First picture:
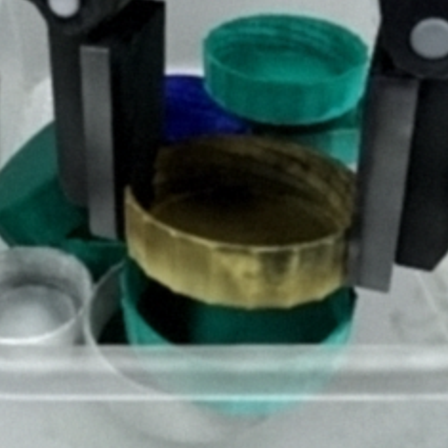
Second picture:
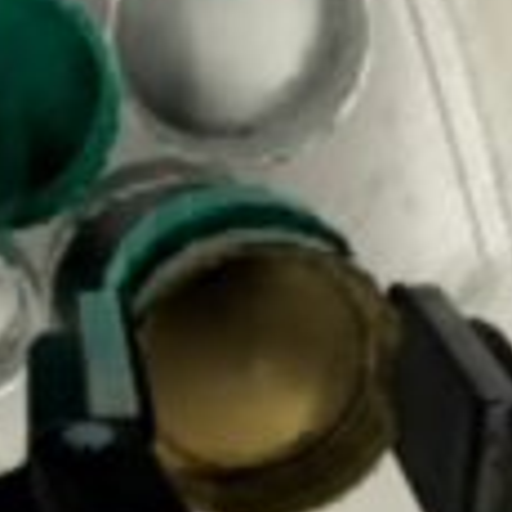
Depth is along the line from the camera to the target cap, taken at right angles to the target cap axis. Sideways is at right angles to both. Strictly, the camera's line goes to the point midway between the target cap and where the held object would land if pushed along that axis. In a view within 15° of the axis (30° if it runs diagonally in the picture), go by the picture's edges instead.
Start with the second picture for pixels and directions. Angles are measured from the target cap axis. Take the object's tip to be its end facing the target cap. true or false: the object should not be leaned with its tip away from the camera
true
